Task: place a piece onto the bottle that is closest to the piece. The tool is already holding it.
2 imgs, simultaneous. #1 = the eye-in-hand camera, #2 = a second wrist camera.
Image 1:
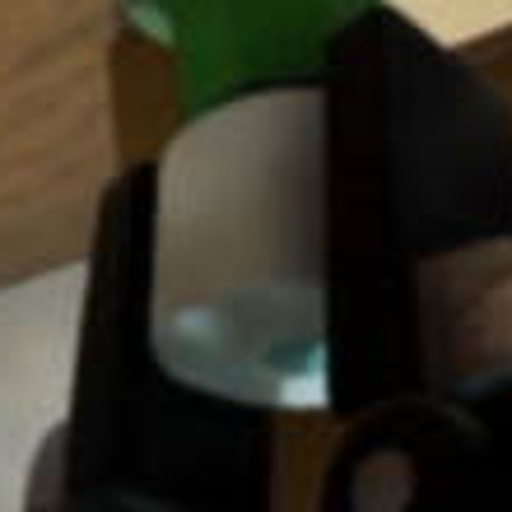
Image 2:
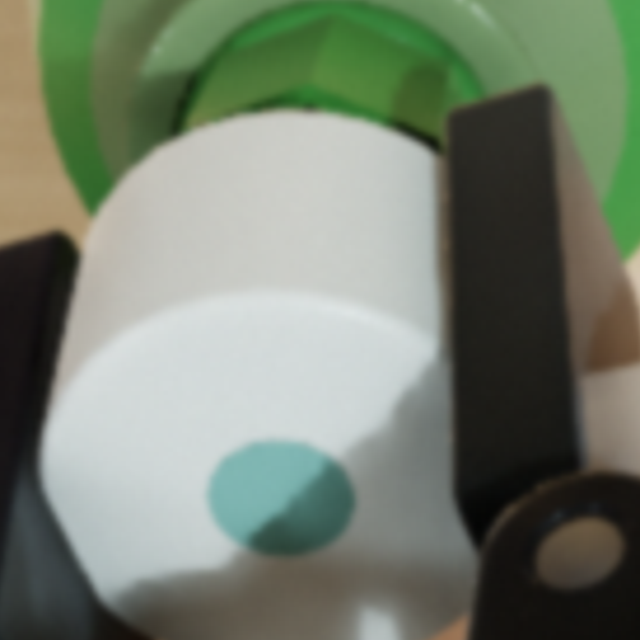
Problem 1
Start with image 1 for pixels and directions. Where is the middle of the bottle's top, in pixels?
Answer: [294, 123]
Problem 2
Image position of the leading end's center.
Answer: [303, 174]
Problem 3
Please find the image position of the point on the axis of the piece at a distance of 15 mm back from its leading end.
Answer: [309, 303]
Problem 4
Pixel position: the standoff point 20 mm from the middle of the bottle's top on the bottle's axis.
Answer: [330, 301]
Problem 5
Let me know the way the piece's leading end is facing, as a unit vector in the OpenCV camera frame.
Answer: [-0.04, -0.78, 0.62]
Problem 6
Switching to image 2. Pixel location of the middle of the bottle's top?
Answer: [310, 253]
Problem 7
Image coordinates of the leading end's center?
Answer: [300, 292]
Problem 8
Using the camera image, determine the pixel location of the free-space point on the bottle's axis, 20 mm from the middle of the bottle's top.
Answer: [274, 375]
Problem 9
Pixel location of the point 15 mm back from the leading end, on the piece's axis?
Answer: [286, 437]
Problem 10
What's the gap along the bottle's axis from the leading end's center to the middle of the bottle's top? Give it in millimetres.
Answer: 6.1 mm
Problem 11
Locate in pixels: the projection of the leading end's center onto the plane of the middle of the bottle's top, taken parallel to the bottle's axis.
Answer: [310, 257]
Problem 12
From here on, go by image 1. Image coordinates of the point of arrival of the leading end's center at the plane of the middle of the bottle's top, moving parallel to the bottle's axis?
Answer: [293, 122]
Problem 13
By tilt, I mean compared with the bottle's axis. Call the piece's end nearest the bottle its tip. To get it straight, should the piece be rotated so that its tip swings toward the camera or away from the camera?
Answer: Toward the camera
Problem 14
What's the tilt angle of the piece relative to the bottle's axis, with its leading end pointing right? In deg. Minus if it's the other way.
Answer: 7
